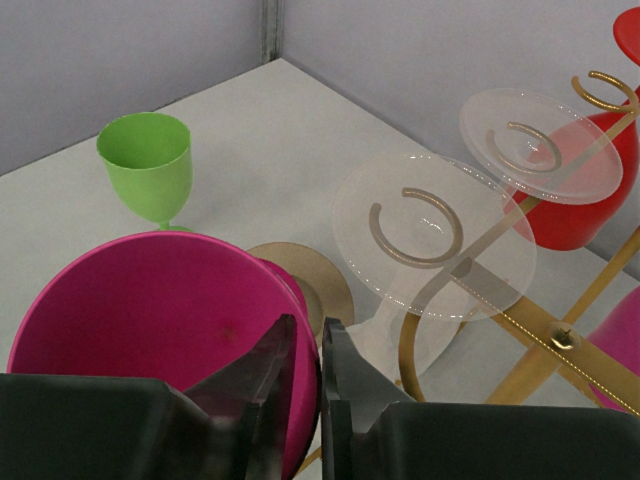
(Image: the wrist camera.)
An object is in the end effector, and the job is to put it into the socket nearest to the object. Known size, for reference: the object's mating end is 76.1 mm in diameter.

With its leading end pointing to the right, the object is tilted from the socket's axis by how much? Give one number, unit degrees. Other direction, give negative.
-1

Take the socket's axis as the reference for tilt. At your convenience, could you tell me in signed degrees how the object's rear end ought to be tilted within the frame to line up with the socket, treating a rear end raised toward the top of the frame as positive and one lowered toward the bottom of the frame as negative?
+2°

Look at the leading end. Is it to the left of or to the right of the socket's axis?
left

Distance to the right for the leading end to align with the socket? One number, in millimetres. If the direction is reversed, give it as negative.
10.6

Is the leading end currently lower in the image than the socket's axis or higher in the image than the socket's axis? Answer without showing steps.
higher

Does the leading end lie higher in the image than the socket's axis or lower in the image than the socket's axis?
higher

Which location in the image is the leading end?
(246, 318)

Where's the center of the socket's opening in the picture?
(280, 315)

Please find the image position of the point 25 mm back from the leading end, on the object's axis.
(240, 323)

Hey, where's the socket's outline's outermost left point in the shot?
(238, 315)

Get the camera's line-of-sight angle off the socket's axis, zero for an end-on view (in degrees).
6

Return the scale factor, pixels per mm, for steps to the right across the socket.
1.1

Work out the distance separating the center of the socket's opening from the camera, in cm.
44.3 cm

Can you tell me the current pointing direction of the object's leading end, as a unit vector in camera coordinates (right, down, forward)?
[-0.02, 0.06, 1.00]

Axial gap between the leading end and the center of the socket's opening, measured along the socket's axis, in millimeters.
Can't tell exactly from nearly end-on: probably 142 to 188 mm. A look from the side would help.

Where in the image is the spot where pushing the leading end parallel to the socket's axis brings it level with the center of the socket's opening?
(269, 305)
